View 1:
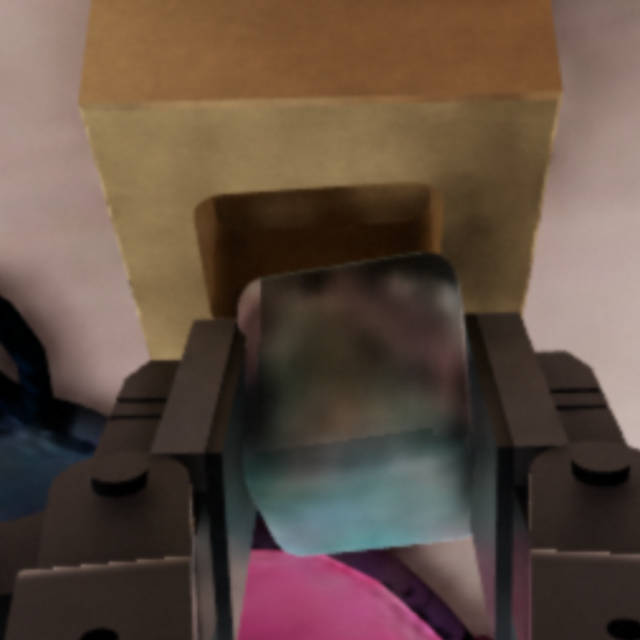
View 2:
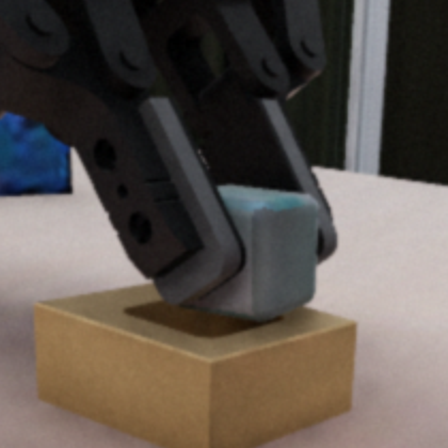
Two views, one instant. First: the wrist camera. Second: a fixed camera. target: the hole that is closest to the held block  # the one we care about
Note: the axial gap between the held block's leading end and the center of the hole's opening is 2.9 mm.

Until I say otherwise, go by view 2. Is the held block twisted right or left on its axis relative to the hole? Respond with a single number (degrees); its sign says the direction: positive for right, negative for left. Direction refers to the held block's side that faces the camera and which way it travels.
+9
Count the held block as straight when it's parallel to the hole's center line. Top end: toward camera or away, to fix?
toward
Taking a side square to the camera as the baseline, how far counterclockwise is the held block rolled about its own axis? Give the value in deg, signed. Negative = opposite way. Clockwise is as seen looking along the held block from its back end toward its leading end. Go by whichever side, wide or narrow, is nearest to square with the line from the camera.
-33
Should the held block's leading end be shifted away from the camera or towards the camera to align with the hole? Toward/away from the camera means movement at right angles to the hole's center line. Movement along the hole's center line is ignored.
Away
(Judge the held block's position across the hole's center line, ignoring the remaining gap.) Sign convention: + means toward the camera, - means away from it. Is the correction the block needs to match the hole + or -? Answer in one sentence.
The correction is -.
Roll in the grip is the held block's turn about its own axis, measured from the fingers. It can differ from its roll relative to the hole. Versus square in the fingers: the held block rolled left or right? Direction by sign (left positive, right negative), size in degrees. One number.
-9
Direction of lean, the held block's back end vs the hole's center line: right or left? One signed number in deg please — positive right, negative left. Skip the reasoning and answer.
-2
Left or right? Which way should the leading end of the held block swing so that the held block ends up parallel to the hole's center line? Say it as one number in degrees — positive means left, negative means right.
+2
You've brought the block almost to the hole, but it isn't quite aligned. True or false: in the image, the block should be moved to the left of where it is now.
True
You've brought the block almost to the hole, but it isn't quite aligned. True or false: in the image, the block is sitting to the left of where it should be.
False
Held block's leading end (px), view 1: [359, 316]
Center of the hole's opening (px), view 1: [320, 261]
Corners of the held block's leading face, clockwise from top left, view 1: [234, 265], [447, 239], [472, 362], [284, 382]
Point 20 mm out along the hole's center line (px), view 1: [321, 412]
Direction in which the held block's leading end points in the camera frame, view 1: [-0.01, -0.80, 0.60]
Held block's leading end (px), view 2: [244, 306]
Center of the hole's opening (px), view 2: [204, 314]
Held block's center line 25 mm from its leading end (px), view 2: [243, 194]
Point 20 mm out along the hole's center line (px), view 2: [206, 226]
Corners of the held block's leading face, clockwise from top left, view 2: [163, 308], [227, 290], [321, 305], [265, 325]
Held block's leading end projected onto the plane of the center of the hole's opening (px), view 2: [244, 318]
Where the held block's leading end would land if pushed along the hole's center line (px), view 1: [359, 296]
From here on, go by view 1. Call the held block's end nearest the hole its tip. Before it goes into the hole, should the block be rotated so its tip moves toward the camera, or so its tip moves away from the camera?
It should be rotated so its tip moves toward the camera.
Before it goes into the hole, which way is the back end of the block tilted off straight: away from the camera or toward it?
The back end is tilted 3° toward the camera.
